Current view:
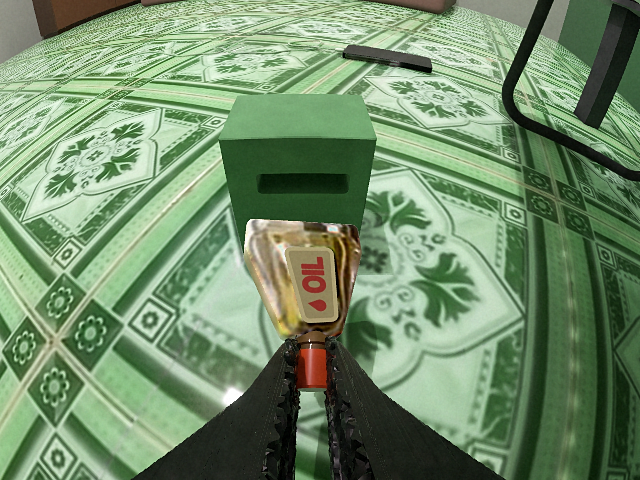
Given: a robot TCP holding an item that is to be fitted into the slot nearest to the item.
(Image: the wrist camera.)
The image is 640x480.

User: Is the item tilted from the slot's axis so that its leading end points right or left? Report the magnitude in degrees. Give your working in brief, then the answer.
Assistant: Leading end at (302, 227)
50 mm back along its center line: (315, 358)
If it were straight, that would be at (301, 354)
The difference has a component of 13.7 px right
At about 3.32 px/mm, that's 13.7 / 3.32 = 4.1 mm
Its rear end leans asin(4.1 / 50) = 5° that way, so its leading end points left
=> left, 5 degrees

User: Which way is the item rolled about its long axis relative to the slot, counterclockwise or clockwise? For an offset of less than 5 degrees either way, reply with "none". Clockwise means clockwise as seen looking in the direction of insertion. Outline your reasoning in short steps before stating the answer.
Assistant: Across its leading end, its midline runs from (246, 225) to (353, 230)
Matched to the slot, that would run from (247, 231) to (355, 224)
So it's rolled about 11° clockwise
=> clockwise

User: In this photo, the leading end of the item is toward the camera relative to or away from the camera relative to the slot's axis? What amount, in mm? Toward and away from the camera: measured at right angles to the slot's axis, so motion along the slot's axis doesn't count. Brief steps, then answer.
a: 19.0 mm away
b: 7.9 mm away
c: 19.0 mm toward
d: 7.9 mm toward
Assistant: Leading end at (302, 227), slot at (302, 183)
Gap along the axis ≈ 36.3 mm
Pushed straight in, it lands at (302, 170)
Its miss has a component of 13.1 px toward the camera
Scale that way ≈ 1.65 px/mm
Offset = 13.1 / 1.65 = 7.9 mm
=> d

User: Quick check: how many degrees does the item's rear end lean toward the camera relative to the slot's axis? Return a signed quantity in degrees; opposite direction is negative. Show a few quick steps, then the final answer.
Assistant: If it were straight, the item would be seen about 47° from end-on
It's seen about 54° from end-on
Its rear end leans 54 - 47 = 7° away from the camera, so its leading end points toward the camera
=> -7

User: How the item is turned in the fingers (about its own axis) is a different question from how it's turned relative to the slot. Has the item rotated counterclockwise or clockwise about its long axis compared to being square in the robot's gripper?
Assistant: clockwise

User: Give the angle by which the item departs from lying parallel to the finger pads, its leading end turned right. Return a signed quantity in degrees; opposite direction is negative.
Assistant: -6
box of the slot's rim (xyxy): [255, 173, 350, 193]
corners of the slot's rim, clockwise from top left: (255, 173), (350, 173), (348, 193), (258, 193)
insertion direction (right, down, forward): [-0.03, -0.76, 0.65]
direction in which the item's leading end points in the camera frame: [-0.11, -0.83, 0.55]
